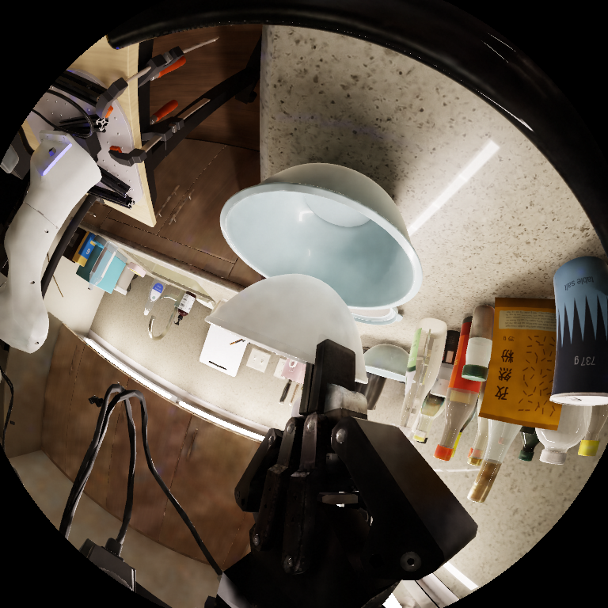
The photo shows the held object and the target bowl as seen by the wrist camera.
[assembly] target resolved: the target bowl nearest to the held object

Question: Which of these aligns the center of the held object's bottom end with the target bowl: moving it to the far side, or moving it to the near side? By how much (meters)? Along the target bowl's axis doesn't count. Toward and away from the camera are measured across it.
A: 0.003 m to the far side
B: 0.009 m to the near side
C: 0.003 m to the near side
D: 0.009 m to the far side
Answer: D

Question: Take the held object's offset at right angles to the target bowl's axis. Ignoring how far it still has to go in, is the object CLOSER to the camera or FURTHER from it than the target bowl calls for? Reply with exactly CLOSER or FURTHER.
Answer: CLOSER

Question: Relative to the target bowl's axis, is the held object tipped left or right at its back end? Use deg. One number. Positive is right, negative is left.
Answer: 0

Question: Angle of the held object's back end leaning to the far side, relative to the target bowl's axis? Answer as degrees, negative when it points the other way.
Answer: 1

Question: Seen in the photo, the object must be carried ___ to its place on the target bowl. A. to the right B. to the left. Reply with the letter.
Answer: B
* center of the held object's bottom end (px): (312, 283)
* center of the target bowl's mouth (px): (315, 264)
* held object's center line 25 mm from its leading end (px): (301, 311)
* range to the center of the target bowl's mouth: 20.5 cm
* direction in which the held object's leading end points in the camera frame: [0.35, -0.90, 0.26]
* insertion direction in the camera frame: [0.34, -0.90, 0.27]
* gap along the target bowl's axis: 0.022 m
